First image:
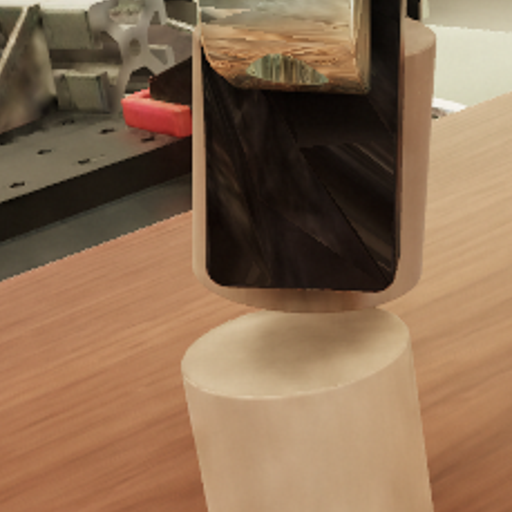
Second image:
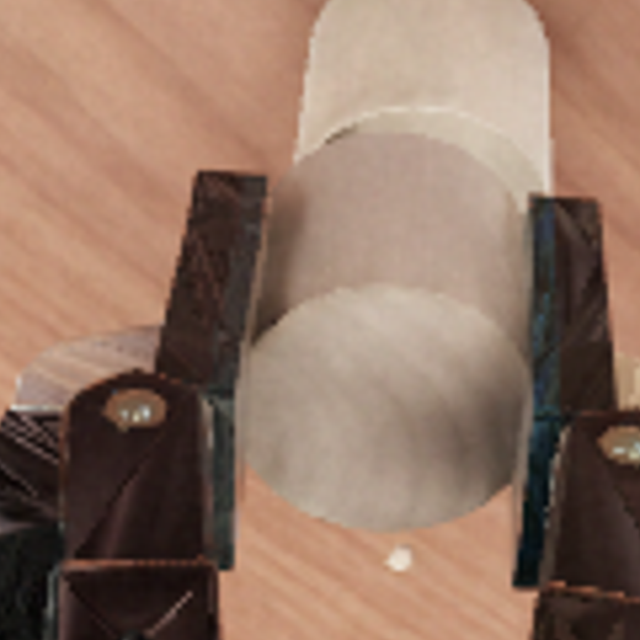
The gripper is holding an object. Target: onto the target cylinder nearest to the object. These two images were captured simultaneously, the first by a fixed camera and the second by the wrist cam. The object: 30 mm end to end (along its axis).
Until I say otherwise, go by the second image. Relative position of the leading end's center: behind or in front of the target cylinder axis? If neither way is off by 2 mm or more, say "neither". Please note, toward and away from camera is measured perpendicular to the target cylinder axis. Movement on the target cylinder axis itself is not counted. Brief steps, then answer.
The second image: leading end at (391, 248), target cylinder at (420, 214)
The first image: leading end at (307, 268), target cylinder at (294, 344)
Let g be the gap along the axis, d the offset away from the second image's camera, and s the offset to the right in the second image
s ≈ -2.9 mm
In the second image it looks 3.8 mm out along the axis: 0.65 g + 0.76 d + 0.01 s = 3.8
In the first image it looks 9.2 mm out along the axis: 0.92 g + 0.07 d - 0.38 s = 9.2
Solving: g = 9.0 mm, d = -2.7 mm
Answer: in front

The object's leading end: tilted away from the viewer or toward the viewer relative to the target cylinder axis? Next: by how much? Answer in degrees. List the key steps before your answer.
If it were straight, the object would be seen about 41° from end-on
It's seen about 32° from end-on
Its back end leans 41 - 32 = 9° toward the viewer, so its leading end points away from the viewer
Answer: 9° away
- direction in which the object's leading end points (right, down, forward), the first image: [-0.03, 0.92, 0.39]
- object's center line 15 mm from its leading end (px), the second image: (387, 327)
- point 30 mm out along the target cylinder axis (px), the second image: (409, 410)
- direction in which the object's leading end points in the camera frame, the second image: [0.01, -0.53, 0.85]
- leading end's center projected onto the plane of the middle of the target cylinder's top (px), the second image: (395, 194)
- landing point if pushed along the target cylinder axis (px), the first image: (317, 333)
